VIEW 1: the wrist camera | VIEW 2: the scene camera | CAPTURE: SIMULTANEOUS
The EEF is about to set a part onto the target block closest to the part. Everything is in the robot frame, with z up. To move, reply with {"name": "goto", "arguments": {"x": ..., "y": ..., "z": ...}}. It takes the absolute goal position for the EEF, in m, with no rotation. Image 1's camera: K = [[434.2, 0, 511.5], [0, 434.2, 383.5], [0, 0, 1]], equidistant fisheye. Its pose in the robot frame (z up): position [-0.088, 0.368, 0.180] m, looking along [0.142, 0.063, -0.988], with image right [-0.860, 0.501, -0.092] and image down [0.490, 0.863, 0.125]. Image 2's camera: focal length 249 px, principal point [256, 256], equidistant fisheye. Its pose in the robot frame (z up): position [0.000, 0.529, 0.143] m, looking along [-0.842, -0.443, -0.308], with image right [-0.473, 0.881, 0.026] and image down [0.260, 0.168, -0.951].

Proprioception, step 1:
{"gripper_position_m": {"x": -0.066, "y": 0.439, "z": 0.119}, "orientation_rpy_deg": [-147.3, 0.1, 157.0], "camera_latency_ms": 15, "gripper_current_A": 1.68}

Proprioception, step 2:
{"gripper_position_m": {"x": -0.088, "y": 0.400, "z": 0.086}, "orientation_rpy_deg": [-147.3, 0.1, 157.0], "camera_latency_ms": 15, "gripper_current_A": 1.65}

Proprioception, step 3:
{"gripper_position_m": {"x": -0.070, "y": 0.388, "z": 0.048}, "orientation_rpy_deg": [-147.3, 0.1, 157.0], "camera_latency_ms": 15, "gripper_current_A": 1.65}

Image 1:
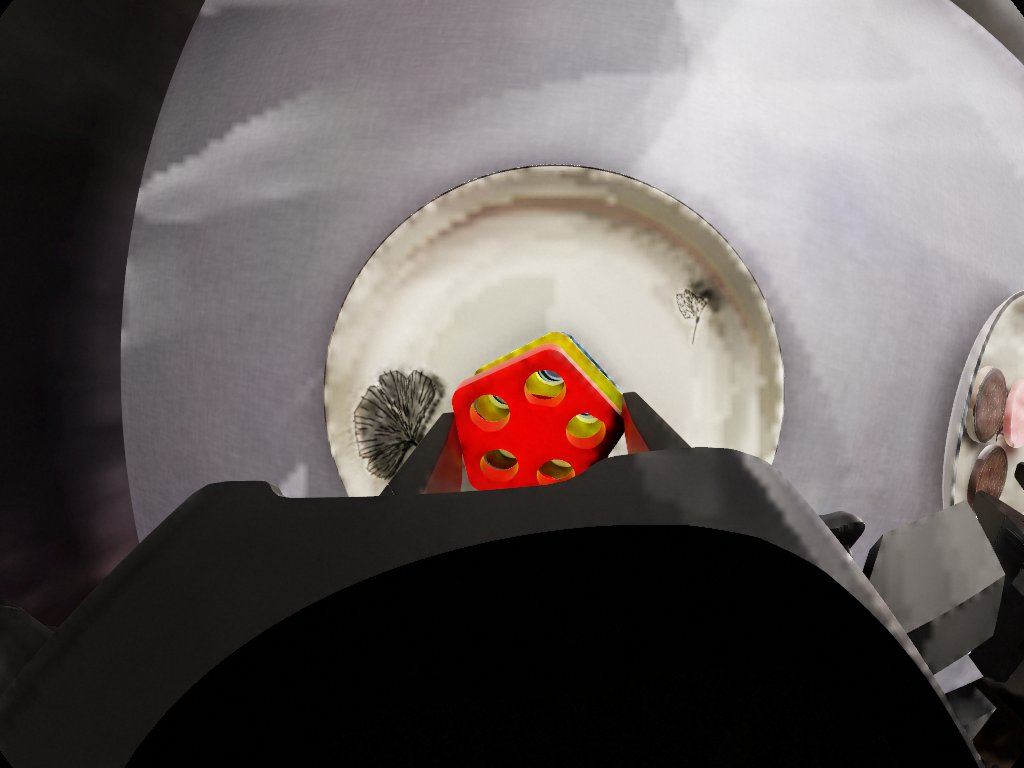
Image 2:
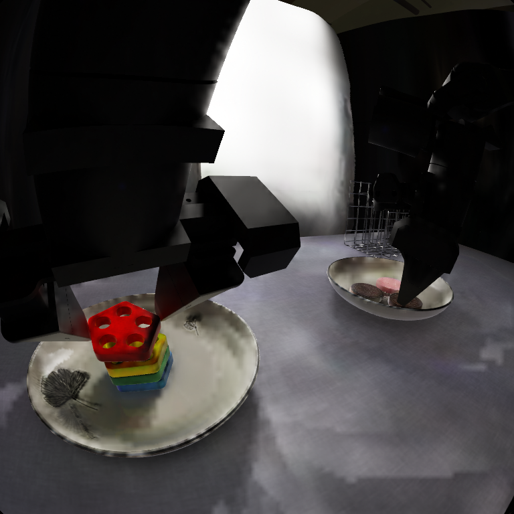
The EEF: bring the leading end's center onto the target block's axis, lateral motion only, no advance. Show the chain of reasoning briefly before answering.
Now at {"x": -0.070, "y": 0.388, "z": 0.048}
Move by {"x": -0.004, "y": -0.001, "z": 0.000}
x: -0.070 - 0.004 = -0.074
y: 0.388 - 0.001 = 0.387
z: 0.048 + 0.000 = 0.048
Final answer: {"name": "goto", "arguments": {"x": -0.074, "y": 0.387, "z": 0.048}}
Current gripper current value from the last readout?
1.65 A
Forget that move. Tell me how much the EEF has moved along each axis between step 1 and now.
{"x": -0.004, "y": -0.051, "z": -0.071}
